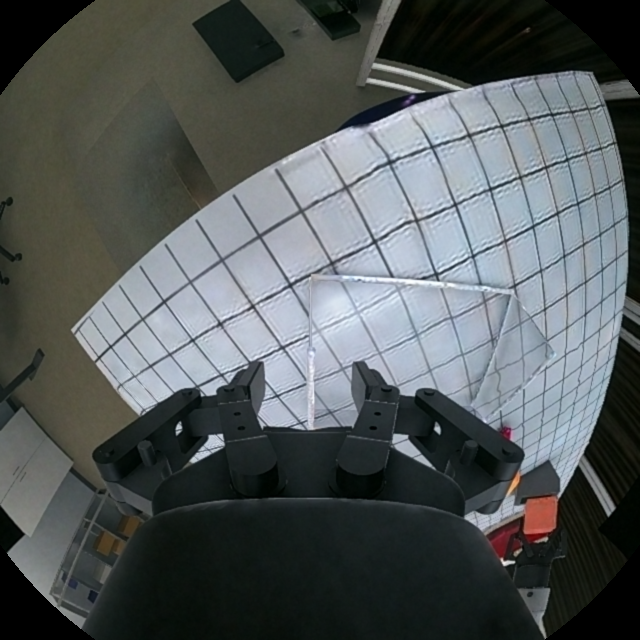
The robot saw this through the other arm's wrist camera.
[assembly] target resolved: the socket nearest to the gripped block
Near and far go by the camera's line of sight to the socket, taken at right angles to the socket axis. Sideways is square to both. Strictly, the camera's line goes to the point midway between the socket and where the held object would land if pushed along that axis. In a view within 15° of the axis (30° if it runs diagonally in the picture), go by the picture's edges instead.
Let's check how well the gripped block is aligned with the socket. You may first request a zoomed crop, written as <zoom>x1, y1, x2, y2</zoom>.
<zoom>490, 450, 590, 550</zoom>
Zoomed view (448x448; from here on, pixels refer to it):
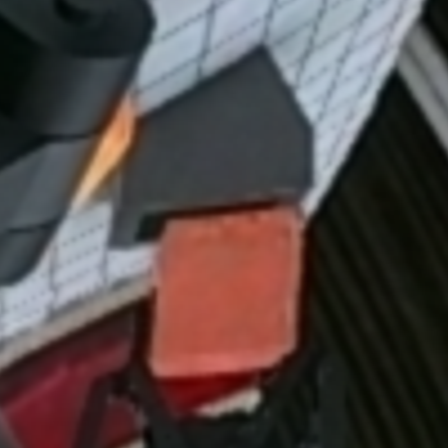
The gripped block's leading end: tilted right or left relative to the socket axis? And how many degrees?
0°
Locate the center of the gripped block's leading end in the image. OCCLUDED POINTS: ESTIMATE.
(227, 228)
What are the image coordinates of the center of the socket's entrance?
(203, 223)
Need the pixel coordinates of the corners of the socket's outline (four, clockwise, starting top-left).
(143, 212), (280, 199), (258, 231), (133, 242)
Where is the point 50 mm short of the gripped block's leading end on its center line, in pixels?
(219, 326)
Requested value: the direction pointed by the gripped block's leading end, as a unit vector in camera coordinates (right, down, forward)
[0.36, -0.65, 0.67]
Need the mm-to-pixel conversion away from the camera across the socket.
0.4
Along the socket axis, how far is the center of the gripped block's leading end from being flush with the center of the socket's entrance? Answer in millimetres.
5.4 mm
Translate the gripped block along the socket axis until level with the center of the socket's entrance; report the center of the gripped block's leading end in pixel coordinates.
(228, 218)
